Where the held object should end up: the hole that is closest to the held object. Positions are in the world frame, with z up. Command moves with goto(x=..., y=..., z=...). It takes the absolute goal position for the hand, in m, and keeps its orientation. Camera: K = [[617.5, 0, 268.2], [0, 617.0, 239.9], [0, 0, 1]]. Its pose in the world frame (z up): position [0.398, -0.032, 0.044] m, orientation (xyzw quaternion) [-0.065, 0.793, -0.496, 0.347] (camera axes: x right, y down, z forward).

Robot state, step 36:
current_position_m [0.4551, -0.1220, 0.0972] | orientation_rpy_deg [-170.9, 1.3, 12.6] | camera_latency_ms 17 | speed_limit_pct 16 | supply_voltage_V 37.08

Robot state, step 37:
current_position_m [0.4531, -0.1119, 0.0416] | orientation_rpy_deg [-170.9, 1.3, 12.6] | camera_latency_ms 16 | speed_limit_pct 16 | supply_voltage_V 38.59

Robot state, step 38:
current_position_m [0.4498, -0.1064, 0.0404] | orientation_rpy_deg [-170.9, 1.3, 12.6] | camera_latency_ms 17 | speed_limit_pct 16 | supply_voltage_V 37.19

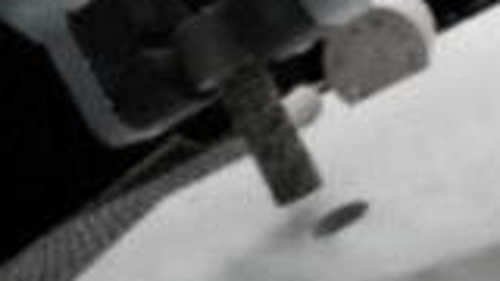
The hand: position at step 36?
[0.4551, -0.1220, 0.0972]
